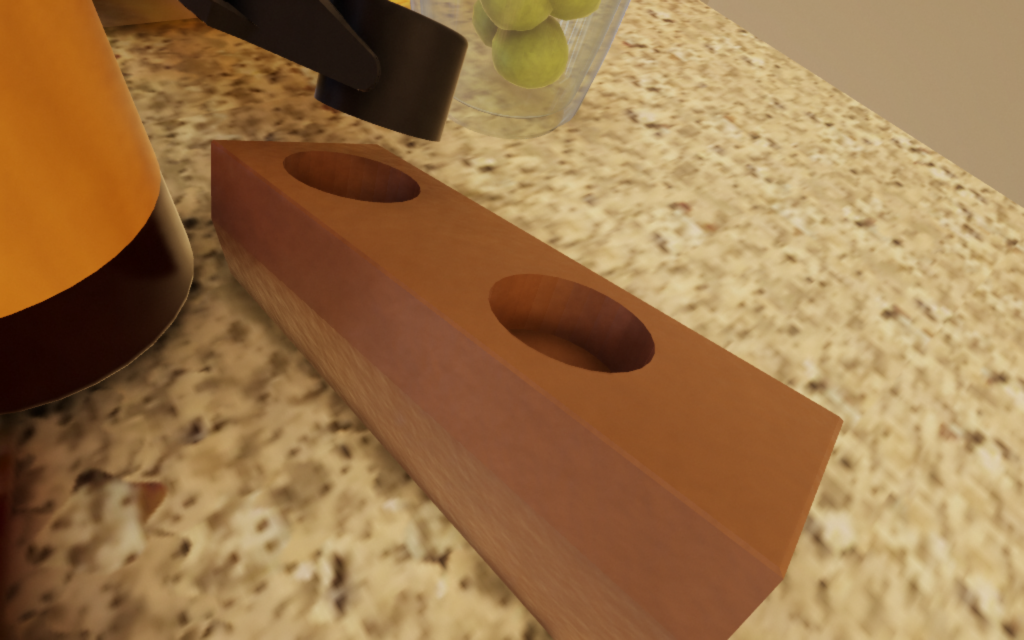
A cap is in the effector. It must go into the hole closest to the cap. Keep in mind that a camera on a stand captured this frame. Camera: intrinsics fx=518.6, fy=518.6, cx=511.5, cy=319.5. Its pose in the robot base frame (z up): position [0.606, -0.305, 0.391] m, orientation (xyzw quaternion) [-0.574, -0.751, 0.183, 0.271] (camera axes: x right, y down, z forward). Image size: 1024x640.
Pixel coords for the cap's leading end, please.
(379, 119)
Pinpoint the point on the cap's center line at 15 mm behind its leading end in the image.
(395, 54)
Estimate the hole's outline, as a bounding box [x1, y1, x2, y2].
[283, 151, 420, 202]
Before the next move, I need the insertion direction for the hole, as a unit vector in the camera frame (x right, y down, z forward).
[-0.28, 0.83, 0.49]
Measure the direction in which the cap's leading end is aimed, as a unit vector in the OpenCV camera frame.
[-0.34, 0.87, 0.35]
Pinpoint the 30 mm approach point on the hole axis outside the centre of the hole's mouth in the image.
(372, 46)
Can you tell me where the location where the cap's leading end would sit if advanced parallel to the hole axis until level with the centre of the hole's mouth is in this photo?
(371, 174)
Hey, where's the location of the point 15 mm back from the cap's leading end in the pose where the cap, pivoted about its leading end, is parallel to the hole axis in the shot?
(390, 53)
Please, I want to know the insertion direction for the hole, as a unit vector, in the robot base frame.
[0.38, -0.03, -0.92]
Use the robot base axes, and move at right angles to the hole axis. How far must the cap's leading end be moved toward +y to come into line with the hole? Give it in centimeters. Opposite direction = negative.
-0.3
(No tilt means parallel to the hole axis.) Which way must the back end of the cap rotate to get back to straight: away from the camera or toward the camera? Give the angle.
Toward the camera, 7°
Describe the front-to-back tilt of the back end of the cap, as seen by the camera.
Leaning away from the camera
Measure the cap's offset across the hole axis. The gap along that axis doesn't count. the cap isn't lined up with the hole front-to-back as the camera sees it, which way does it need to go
forward, toward the camera
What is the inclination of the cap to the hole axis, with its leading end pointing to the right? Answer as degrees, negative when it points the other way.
-5
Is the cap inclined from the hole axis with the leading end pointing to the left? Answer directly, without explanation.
Yes
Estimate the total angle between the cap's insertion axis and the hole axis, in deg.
9
